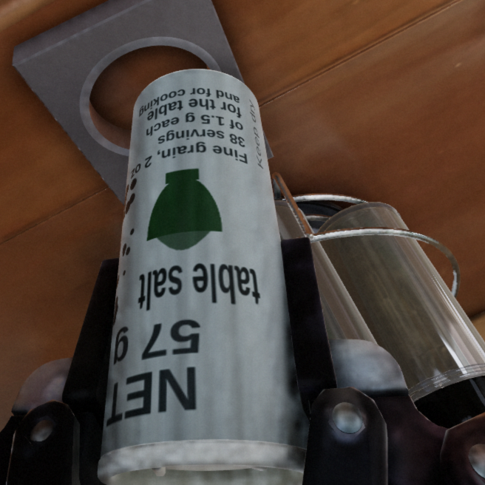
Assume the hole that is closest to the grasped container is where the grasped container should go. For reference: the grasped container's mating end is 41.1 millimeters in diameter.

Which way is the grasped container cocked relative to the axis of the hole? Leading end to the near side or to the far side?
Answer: near side

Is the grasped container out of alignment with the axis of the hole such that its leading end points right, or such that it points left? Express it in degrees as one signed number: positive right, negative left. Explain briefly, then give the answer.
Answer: Leading end at (196, 113)
50 mm back along its center line: (199, 255)
If it were straight, that would be at (245, 234)
The difference has a component of 50.1 px left
At about 3.99 px/mm, that's 50.1 / 3.99 = 12.6 mm
Its tail end leans asin(12.6 / 50) = 15° that way, so its leading end points right
=> 15
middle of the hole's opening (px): (154, 102)
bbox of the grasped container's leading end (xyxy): [134, 66, 258, 152]
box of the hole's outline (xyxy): [89, 45, 216, 151]
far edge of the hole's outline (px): (171, 146)
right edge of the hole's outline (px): (215, 80)
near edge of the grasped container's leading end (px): (180, 68)
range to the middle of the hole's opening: 16.7 cm
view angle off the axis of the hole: 37 degrees
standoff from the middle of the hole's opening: 13.3 mm
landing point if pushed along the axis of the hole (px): (186, 91)
